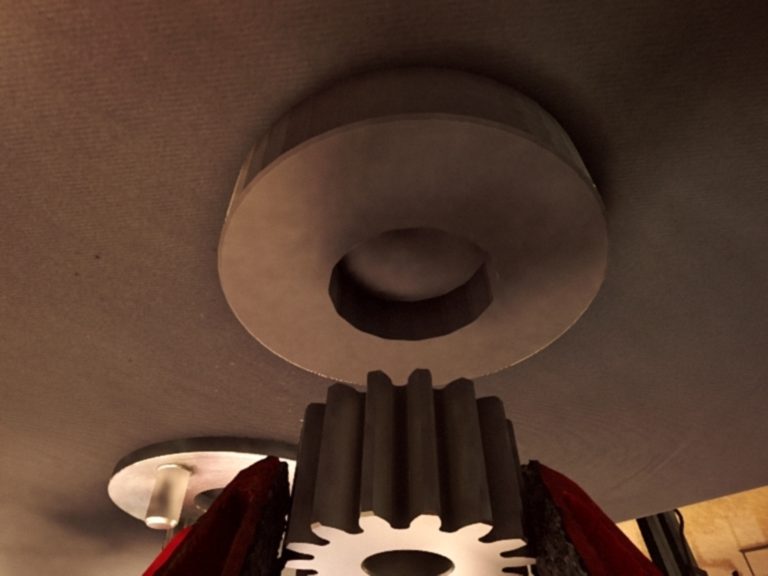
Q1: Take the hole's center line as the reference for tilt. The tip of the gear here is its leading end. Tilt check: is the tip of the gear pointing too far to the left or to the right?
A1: right

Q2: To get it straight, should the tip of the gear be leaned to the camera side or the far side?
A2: Lean it 5° to the camera side.

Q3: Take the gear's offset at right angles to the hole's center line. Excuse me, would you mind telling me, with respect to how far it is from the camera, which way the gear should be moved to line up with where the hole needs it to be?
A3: Farther from the camera

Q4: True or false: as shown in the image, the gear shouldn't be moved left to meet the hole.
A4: True

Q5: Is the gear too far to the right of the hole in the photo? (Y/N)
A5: N

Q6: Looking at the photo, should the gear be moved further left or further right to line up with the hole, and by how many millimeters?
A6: Further right, 3.8 mm
